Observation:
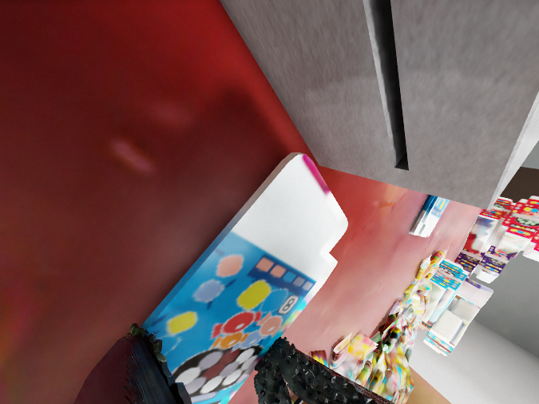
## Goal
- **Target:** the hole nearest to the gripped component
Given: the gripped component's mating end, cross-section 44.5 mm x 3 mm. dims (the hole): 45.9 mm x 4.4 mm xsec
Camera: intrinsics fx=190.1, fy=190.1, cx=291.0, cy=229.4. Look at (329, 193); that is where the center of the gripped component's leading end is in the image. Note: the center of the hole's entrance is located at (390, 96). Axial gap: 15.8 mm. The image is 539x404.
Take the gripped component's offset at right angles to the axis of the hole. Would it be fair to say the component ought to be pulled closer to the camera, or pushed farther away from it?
pulled
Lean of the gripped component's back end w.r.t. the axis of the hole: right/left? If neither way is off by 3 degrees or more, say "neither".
neither
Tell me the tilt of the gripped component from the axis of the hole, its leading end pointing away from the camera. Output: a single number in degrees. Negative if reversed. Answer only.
-1
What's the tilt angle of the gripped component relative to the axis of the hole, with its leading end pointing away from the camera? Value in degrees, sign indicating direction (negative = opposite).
-1
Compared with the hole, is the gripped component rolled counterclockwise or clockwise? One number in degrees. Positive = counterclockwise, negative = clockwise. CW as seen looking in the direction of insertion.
0
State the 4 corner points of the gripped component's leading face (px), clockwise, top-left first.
(299, 148), (306, 150), (349, 222), (344, 219)
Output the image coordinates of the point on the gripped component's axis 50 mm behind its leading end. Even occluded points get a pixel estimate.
(237, 305)
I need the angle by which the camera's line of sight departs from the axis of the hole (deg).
46 degrees
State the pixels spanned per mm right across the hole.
4.7
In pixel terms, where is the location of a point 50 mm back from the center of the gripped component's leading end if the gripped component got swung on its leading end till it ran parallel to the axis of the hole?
(240, 310)
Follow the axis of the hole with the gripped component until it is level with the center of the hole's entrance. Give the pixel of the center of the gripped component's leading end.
(356, 157)
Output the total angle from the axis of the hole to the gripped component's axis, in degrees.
3 degrees
